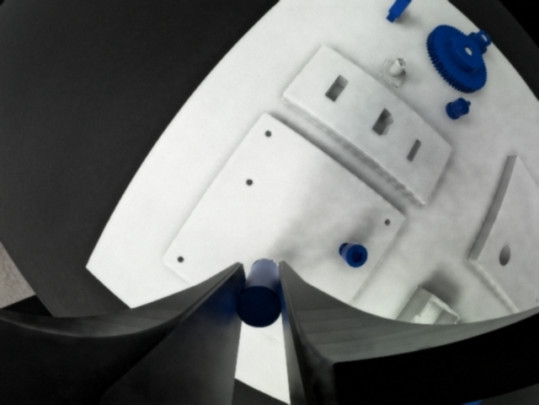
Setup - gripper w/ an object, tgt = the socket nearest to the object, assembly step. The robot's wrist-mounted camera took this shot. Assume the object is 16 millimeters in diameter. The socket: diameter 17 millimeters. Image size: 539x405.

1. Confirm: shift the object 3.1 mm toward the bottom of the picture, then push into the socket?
No. Tilt the object's rear end 3° to the right, pivoting on its leading end. Then make that move, and guide it straight in.
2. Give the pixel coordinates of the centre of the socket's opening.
[265, 272]
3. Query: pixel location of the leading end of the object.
[265, 273]
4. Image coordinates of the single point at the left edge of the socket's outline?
[250, 272]
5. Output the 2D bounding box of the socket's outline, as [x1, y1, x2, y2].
[250, 258, 280, 286]
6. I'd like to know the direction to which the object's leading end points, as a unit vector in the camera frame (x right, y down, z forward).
[0.03, 0.03, 1.00]
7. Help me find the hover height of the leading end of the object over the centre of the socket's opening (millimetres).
13.8
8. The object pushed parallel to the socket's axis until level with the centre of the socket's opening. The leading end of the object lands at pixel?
[265, 267]
